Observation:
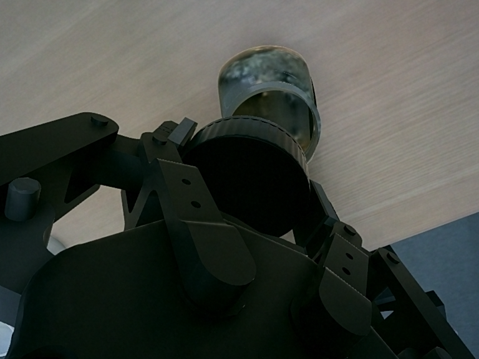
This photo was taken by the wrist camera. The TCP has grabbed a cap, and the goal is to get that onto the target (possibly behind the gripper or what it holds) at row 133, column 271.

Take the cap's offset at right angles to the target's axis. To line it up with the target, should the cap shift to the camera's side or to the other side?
the camera's side
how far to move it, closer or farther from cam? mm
closer, 5.3 mm
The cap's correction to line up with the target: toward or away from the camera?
Toward
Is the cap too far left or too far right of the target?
left
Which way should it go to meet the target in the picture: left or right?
Right
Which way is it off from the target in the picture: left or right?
Left
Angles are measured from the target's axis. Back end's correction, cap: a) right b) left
a
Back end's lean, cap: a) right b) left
b
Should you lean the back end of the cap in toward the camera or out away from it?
toward
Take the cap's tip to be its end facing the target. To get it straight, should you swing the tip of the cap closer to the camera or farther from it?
farther
